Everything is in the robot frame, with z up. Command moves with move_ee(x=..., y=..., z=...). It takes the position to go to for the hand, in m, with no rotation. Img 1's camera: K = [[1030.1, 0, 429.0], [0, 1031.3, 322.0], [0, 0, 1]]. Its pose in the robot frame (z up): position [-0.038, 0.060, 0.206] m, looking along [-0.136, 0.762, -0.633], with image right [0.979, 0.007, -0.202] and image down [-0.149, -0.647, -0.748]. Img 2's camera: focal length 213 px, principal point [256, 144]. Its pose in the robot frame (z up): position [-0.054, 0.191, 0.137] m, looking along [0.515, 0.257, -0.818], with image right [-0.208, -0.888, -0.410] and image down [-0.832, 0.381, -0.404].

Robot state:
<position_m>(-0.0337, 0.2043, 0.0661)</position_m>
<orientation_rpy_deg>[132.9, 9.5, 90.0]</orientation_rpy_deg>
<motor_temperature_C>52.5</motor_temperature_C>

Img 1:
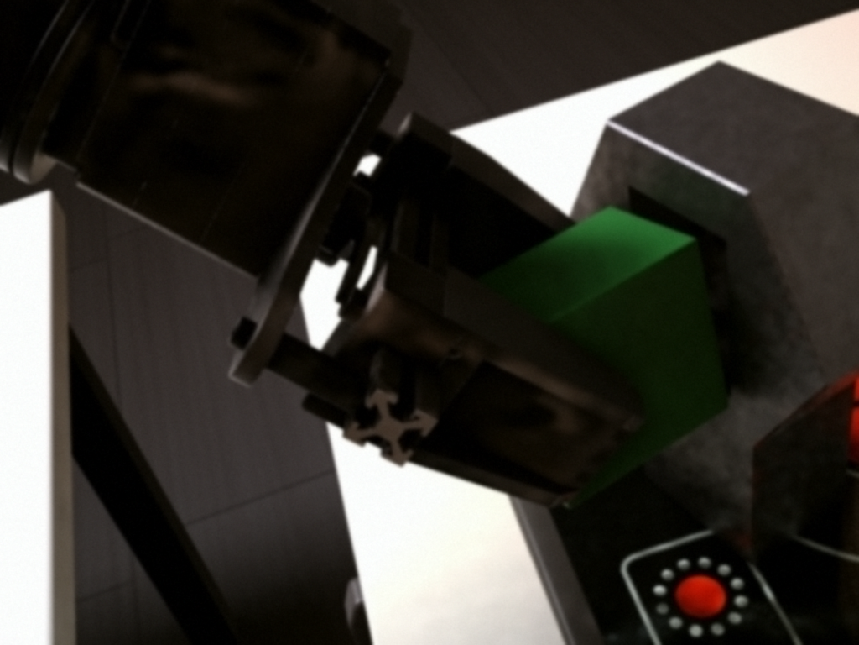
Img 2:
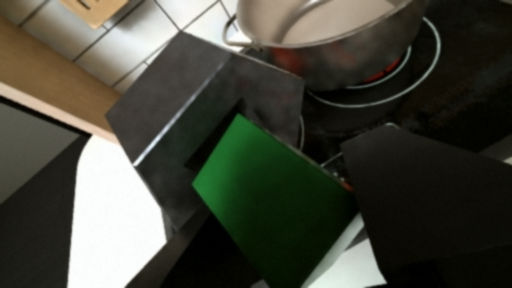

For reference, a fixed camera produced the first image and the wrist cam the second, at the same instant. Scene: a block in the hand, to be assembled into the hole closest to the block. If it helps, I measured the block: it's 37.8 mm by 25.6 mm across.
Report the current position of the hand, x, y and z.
(-0.0337, 0.2043, 0.0661)
